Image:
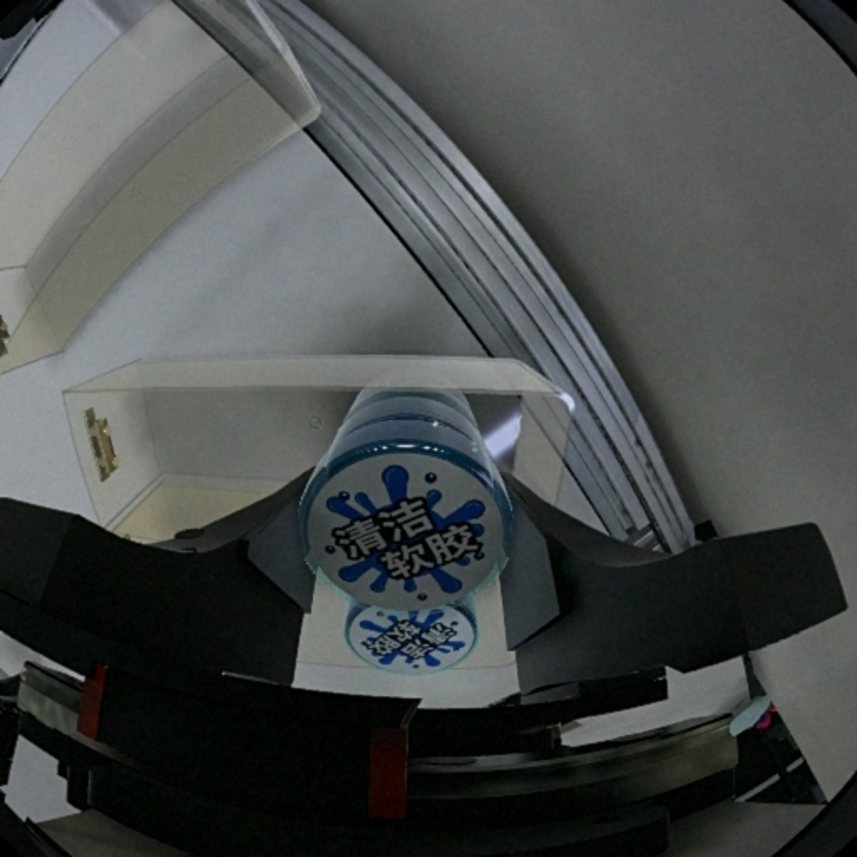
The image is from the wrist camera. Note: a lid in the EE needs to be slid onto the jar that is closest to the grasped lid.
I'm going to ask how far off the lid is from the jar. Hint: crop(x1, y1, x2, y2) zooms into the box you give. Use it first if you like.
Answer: crop(230, 360, 550, 680)
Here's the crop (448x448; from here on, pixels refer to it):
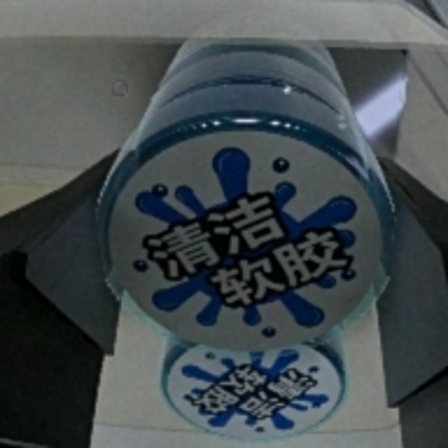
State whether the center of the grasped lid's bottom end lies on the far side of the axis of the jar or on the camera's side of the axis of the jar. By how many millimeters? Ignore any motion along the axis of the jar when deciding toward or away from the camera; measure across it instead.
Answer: Camera's side, 3 mm
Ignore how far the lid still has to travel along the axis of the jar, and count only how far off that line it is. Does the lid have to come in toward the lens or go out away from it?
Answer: out
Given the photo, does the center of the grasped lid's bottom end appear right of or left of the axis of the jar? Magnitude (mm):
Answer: 0 mm
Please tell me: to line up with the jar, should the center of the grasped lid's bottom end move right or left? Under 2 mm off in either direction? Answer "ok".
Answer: ok
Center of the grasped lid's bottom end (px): (246, 216)
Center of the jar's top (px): (247, 195)
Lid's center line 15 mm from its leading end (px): (244, 254)
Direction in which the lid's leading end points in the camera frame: [-0.02, -0.35, 0.94]
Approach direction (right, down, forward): [-0.02, -0.37, 0.93]
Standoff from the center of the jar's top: 14 mm
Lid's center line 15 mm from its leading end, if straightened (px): (244, 255)
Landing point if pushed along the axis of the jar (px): (248, 185)
